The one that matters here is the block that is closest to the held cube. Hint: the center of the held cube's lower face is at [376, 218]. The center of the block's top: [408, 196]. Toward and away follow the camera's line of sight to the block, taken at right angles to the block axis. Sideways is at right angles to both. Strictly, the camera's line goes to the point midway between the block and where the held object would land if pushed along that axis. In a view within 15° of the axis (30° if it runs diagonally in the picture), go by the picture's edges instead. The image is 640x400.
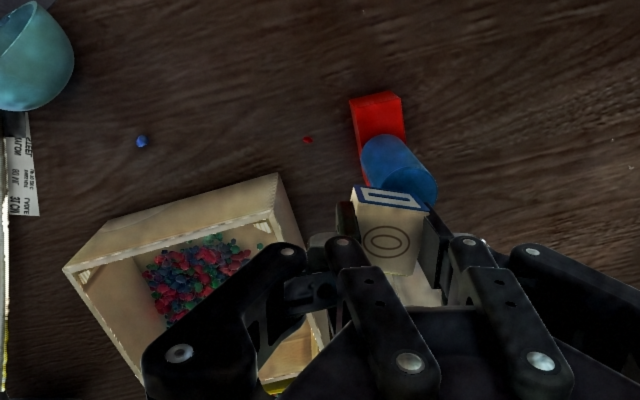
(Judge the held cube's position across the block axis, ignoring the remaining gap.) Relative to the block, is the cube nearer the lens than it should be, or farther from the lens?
Farther
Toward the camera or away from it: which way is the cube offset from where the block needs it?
Away
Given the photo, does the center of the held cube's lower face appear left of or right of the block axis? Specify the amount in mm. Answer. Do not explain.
18.1 mm left
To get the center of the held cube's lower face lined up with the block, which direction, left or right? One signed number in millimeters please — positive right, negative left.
18.1
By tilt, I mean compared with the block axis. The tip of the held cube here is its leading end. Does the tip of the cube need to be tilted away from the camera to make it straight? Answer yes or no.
no
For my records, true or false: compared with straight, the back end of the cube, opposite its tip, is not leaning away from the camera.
True
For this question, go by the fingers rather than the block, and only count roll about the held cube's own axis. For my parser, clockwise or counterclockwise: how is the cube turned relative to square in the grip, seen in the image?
clockwise
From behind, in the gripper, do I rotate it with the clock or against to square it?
against
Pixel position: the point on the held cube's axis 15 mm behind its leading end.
[382, 230]
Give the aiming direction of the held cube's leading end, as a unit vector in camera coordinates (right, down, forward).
[-0.02, -0.30, 0.95]
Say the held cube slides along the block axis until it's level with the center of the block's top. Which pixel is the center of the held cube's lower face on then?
[375, 214]
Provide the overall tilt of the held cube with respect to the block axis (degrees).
8
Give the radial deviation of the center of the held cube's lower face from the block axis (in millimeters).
18.1
